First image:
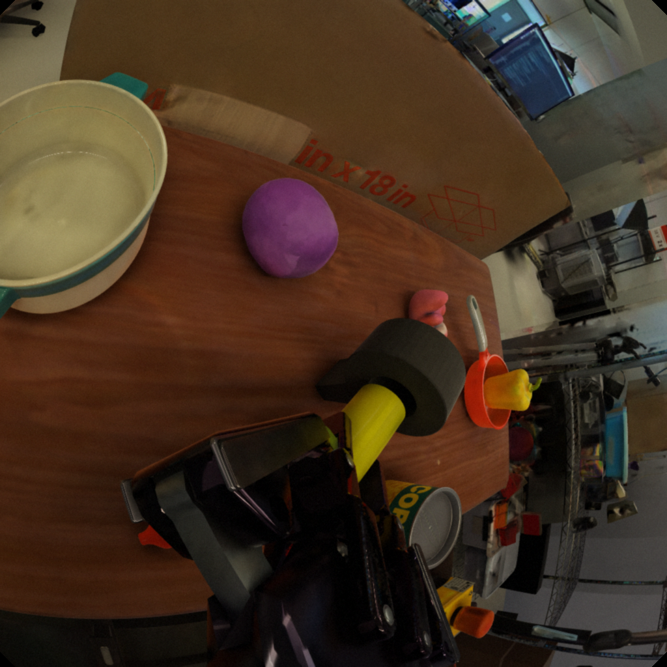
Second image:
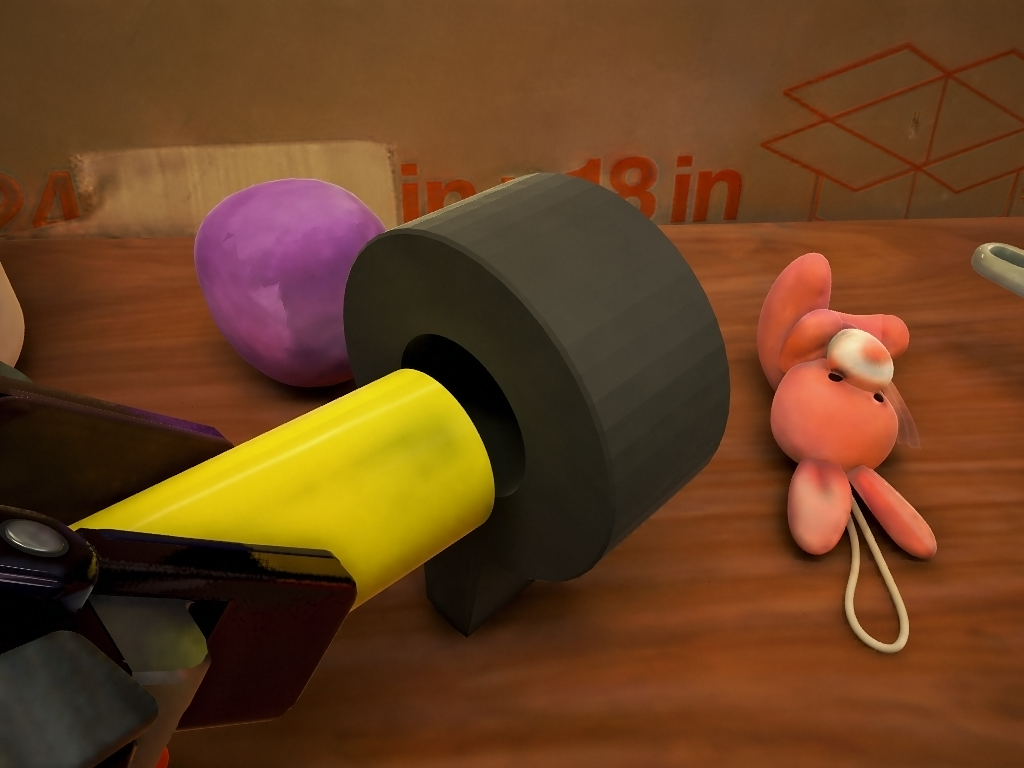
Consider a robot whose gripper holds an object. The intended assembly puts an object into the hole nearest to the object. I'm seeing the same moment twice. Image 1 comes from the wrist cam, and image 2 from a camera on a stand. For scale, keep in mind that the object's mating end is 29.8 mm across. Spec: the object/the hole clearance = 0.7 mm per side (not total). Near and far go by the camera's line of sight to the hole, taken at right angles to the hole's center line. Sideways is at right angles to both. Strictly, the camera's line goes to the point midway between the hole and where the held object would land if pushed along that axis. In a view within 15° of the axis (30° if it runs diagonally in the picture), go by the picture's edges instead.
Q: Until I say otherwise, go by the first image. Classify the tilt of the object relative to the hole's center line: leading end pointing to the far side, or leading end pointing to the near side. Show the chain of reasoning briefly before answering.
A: If it were straight, the object would be seen about 58° from end-on
It's seen about 55° from end-on
Its tail end leans 58 - 55 = 3° to the near side, so its leading end points to the far side
Answer: Far side
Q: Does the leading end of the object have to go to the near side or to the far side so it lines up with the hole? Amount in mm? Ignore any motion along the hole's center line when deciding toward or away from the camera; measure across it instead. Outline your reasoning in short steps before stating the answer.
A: The first image: leading end at [382, 404], hole at [391, 397]
The second image: leading end at [437, 448], hole at [459, 417]
Let g be the gap along the axis, d the offset away from the first image's camera, and s the offset to the right in the first image
s ≈ -2.3 mm
In the first image it looks 6.0 mm out along the axis: 0.83 g + 0.56 d = 6.0
In the second image it looks 2.4 mm across the axis (down is positive): 0.97 d + 0.26 s = 2.4
Solving: g = 5.1 mm, d = 3.1 mm
Answer: Near side, 3.1 mm
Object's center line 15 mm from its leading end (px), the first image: [368, 422]
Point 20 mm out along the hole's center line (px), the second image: [364, 476]
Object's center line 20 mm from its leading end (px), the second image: [336, 504]
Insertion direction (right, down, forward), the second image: [0.70, -0.44, 0.57]
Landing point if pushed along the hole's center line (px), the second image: [459, 434]
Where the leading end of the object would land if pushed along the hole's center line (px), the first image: [386, 397]
